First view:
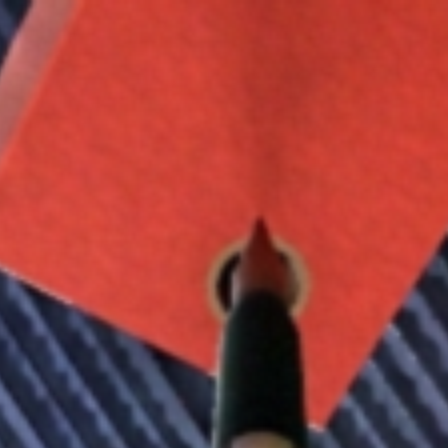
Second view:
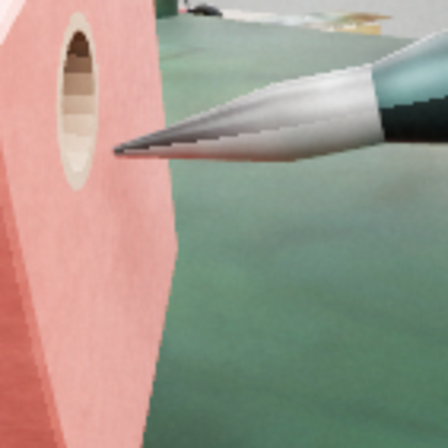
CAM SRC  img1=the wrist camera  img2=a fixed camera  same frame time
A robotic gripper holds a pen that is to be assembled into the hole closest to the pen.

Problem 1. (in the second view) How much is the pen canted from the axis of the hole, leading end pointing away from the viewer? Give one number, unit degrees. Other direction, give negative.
5
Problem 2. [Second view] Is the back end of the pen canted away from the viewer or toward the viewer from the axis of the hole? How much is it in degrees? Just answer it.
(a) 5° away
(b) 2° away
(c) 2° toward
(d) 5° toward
d
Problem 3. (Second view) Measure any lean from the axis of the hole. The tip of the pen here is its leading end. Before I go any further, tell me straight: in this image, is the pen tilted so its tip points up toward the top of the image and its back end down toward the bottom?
No
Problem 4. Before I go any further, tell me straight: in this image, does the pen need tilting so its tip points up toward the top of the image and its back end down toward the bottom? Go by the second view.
Yes
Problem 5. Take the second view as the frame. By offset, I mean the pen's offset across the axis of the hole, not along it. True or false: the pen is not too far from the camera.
False
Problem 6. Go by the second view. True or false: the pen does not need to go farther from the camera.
True
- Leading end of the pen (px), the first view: [260, 220]
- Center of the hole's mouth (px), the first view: [258, 286]
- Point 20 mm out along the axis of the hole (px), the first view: [278, 348]
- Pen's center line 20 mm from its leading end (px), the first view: [260, 303]
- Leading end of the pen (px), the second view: [114, 151]
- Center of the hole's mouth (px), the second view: [79, 100]
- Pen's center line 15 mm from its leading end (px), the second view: [288, 122]
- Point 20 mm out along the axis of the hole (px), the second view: [340, 100]
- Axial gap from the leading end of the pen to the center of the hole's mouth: 1.1 mm
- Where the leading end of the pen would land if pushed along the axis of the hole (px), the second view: [101, 151]
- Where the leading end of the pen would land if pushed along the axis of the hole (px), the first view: [258, 216]
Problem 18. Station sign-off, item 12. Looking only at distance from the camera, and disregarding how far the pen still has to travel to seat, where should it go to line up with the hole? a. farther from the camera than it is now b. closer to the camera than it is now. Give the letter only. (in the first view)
a
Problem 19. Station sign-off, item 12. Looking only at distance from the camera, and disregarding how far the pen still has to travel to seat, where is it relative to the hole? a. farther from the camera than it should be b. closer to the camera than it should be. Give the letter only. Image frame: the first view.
b
